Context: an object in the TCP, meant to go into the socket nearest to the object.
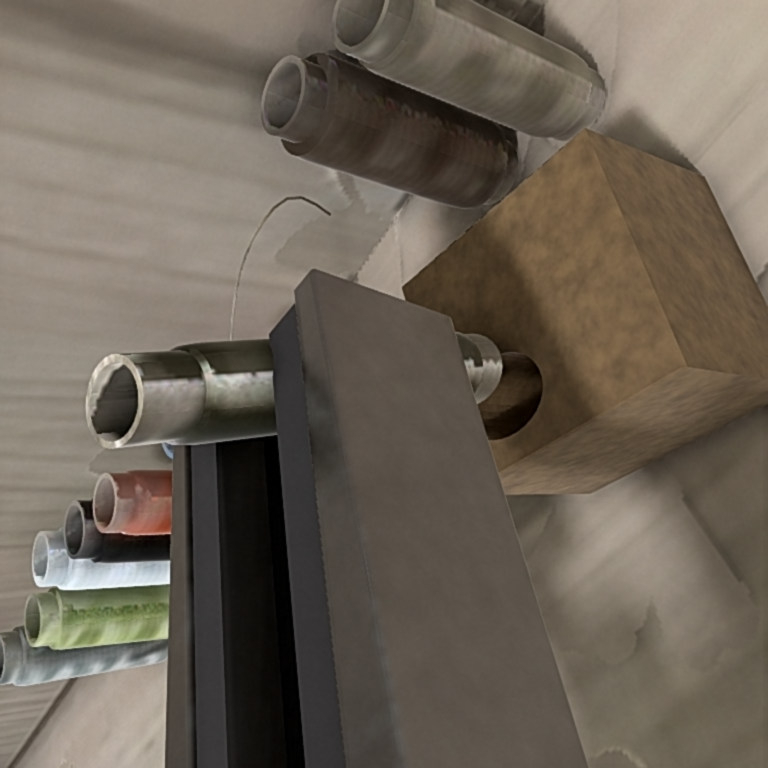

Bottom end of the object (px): (467, 370)
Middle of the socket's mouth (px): (500, 396)
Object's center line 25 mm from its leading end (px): (354, 381)
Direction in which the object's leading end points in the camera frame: [0.72, -0.07, 0.69]
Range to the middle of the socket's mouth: 14.7 cm
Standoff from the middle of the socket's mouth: 3.2 mm
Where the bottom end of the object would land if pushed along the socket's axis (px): (481, 372)
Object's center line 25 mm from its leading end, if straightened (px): (347, 357)
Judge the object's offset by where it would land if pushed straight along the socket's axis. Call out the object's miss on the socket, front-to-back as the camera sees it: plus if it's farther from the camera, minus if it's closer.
+4.7 mm
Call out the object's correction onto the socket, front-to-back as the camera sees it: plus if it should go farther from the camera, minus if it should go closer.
-4.7 mm
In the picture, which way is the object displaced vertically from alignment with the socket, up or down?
Up
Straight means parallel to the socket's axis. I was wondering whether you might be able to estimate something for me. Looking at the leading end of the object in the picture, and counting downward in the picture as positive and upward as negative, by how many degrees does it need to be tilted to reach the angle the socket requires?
+7.9°
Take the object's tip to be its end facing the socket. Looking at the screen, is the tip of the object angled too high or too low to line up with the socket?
Too high
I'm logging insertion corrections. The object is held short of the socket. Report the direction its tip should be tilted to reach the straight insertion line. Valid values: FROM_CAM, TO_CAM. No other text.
TO_CAM
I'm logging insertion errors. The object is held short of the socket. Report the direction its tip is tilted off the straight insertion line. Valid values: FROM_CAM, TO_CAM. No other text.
FROM_CAM
